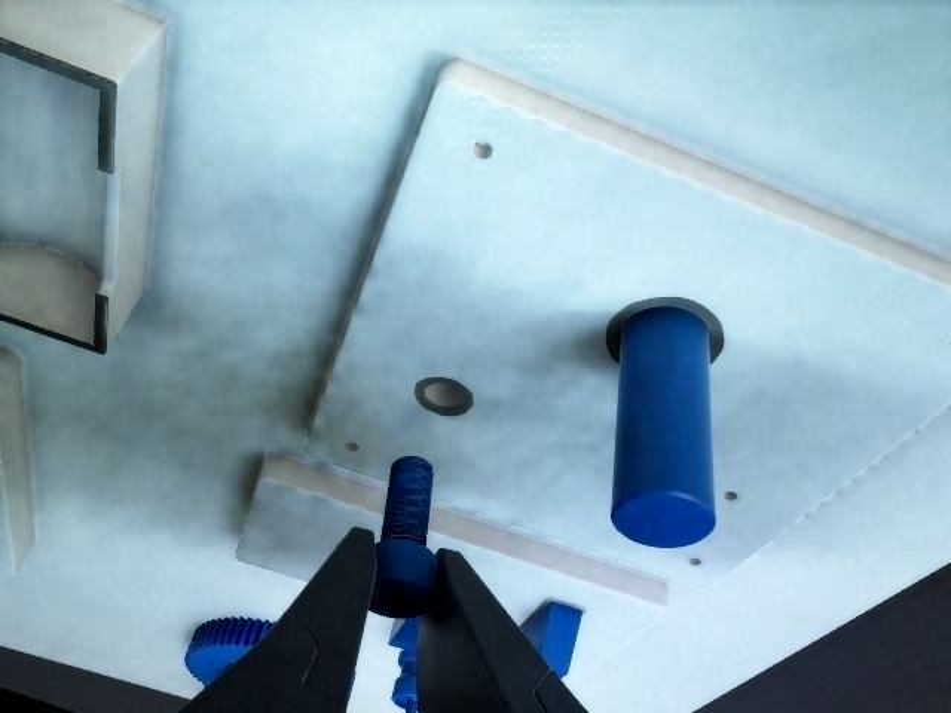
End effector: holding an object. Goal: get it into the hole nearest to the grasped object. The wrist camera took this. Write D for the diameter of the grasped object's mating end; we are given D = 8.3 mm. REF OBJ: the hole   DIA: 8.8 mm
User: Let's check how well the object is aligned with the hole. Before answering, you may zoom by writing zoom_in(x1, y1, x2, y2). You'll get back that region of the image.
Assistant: zoom_in(220, 270, 570, 620)
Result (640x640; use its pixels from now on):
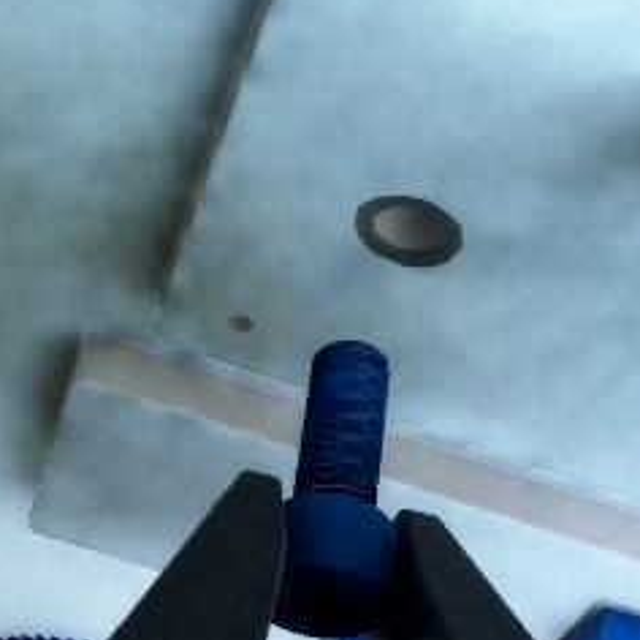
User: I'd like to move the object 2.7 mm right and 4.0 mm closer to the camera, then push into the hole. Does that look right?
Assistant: Not yet. That move goes the wrong way. Swing the object's tail end 5° left and 5° farther from the camera, pivoting on its leading end. Shift the object 2.7 mm right and 4.0 mm farther from the camera. Then slide it straight in.
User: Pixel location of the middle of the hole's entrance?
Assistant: [408, 232]
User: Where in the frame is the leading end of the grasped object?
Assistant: [351, 365]
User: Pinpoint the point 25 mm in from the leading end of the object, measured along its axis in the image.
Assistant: [325, 574]
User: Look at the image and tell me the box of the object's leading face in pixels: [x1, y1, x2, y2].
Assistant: [312, 340, 390, 390]
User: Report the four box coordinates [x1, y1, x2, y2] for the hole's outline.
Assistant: [372, 207, 446, 256]
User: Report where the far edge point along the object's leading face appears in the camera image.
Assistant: [346, 390]
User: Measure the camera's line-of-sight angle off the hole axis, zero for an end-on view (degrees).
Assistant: 51°
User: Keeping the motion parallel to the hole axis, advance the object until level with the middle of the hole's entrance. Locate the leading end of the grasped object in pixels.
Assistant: [391, 205]
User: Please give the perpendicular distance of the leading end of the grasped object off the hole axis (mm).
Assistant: 4.8 mm
